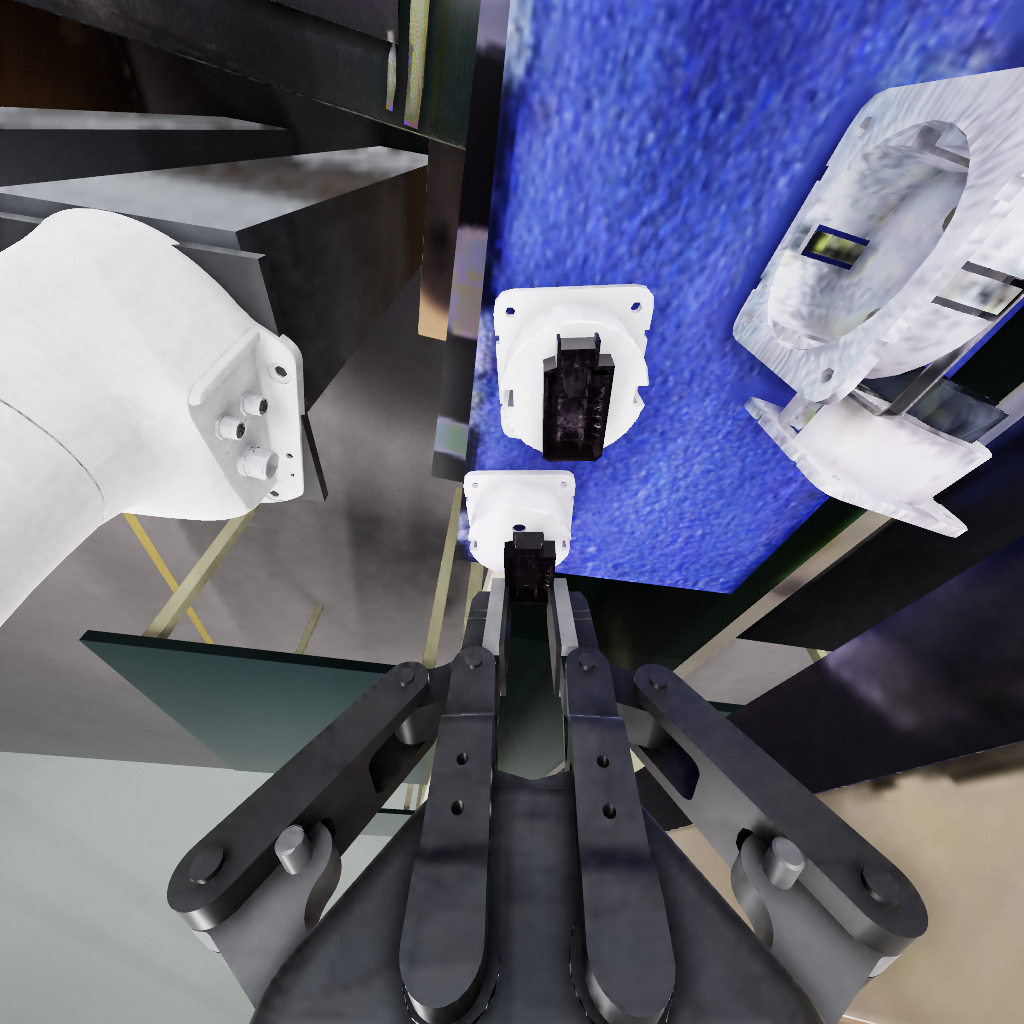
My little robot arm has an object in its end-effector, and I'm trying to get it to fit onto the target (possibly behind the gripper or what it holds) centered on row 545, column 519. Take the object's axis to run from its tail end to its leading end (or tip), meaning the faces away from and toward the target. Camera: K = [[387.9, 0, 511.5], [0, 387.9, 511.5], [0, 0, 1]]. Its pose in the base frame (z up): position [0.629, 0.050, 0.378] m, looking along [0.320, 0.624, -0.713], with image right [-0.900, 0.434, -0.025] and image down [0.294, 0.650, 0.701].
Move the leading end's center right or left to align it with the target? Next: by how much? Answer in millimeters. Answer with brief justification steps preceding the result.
Leading end at (529, 562), target at (519, 545)
Gap along the axis ≈ 12.2 mm
Pushed straight on, it lands at (529, 537)
Its miss has a component of 9.5 px right
Scale that way ≈ 2.52 px/mm
Offset = 9.5 / 2.52 = 3.8 mm
Answer: left, 3.8 mm

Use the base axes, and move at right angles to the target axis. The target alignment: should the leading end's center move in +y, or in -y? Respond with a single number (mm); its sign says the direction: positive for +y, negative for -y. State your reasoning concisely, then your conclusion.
Move right ≈ -3.8 mm, along [-0.91, 0.42, 0.00]
Move away from the camera ≈ 4.8 mm, along [0.42, 0.91, 0.00]
y: -3.8 × 0.42 + 4.8 × 0.91 = 2.8 mm
Answer: 2.8

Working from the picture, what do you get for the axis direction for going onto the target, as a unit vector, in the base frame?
[0.00, 0.00, -1.00]

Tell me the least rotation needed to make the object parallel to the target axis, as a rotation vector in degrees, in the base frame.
[0, 0, 0]

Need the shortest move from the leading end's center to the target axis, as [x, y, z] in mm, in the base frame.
[5.4, 2.8, 0.0]

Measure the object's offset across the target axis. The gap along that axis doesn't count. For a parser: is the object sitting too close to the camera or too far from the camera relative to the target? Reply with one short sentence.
It is too close to the camera.
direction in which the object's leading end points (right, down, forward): [0.03, -0.71, 0.71]
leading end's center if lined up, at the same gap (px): (519, 570)
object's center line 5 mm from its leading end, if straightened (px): (529, 573)
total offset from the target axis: 6.1 mm
